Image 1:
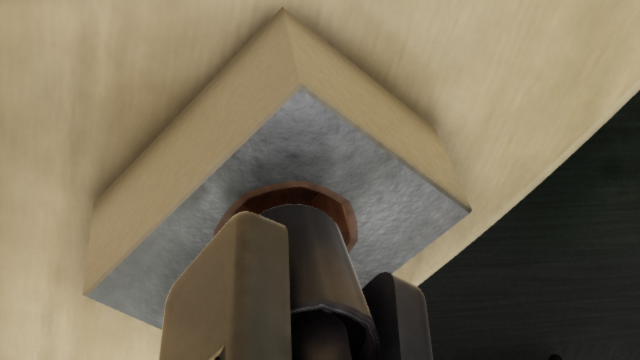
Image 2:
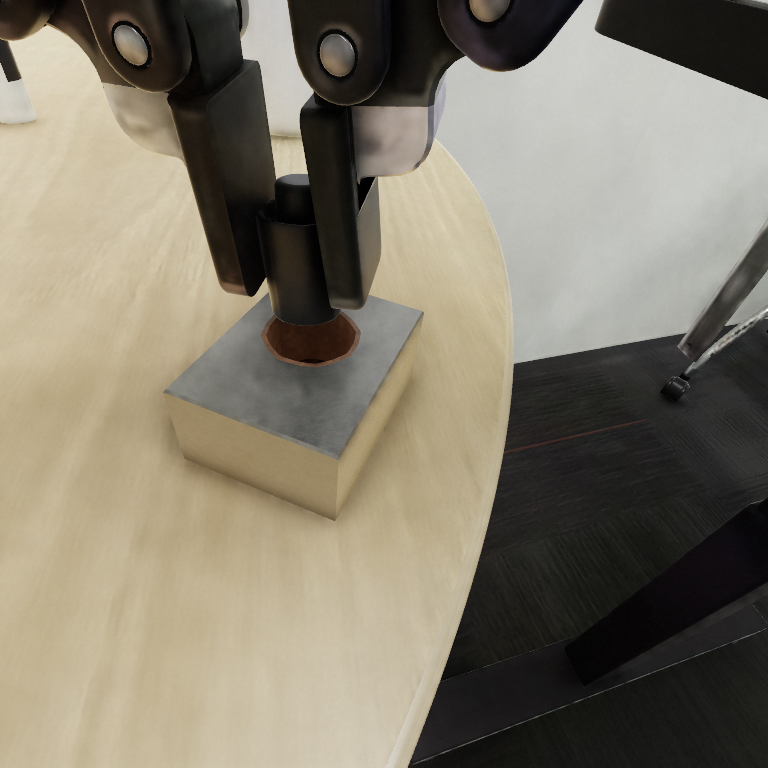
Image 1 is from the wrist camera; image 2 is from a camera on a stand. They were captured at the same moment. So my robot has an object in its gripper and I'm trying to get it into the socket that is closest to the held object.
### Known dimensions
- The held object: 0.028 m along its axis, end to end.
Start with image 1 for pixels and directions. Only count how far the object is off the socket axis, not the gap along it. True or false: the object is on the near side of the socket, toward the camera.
True
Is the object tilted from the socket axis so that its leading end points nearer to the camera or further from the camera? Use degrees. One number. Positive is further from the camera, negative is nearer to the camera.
+7
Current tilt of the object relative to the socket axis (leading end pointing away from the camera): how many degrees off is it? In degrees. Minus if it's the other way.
+7
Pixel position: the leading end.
(289, 246)
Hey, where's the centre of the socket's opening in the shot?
(287, 236)
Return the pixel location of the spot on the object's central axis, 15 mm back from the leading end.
(302, 315)
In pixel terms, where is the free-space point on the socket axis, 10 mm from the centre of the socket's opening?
(295, 284)
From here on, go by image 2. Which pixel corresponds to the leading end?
(307, 308)
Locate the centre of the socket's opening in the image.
(311, 333)
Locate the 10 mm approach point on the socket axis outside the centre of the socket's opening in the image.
(311, 298)
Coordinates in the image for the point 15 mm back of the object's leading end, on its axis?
(303, 245)
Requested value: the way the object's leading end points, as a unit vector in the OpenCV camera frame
[-0.05, 0.78, 0.62]
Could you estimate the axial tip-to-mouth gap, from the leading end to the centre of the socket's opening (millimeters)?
5.1
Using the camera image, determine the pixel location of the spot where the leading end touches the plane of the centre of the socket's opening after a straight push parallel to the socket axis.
(307, 326)
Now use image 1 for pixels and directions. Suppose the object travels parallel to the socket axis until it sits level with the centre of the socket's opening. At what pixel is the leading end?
(286, 222)
